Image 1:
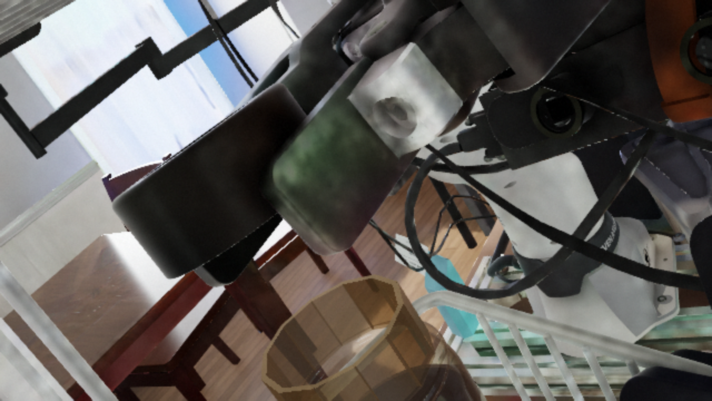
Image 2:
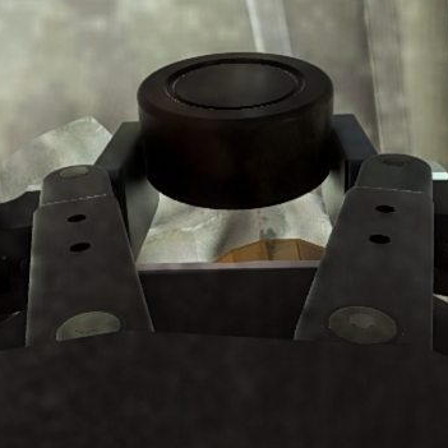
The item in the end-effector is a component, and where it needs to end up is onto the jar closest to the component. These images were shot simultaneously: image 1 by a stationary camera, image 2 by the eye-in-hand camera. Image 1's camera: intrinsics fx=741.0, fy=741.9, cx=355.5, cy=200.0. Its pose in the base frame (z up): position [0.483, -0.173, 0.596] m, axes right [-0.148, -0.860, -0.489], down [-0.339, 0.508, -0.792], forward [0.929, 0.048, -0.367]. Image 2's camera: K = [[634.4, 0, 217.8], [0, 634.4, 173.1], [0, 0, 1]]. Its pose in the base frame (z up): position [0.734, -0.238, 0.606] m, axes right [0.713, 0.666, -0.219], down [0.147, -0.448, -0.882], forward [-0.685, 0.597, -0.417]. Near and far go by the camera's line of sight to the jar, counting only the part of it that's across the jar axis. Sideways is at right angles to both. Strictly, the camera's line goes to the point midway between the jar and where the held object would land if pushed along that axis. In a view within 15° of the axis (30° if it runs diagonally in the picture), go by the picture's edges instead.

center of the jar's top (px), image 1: [330, 329]
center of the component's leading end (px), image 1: [251, 213]
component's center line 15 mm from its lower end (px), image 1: [209, 158]
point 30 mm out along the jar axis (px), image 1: [261, 229]
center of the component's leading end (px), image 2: [237, 160]
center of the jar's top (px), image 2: [265, 278]
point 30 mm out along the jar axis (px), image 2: [241, 176]
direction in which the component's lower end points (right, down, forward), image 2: [0.04, 0.88, 0.48]
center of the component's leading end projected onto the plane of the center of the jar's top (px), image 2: [265, 278]
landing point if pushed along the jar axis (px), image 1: [330, 329]
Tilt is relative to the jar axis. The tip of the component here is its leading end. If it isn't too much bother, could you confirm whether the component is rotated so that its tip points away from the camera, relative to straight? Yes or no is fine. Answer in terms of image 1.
No
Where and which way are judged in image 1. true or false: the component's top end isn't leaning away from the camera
false
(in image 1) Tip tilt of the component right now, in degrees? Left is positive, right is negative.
-3°
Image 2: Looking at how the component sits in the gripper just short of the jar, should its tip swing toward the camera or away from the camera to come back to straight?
Its tip should swing 4° toward the camera.
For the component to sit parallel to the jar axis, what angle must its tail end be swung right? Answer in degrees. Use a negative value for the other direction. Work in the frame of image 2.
-10
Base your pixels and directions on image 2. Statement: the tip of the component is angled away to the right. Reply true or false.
false
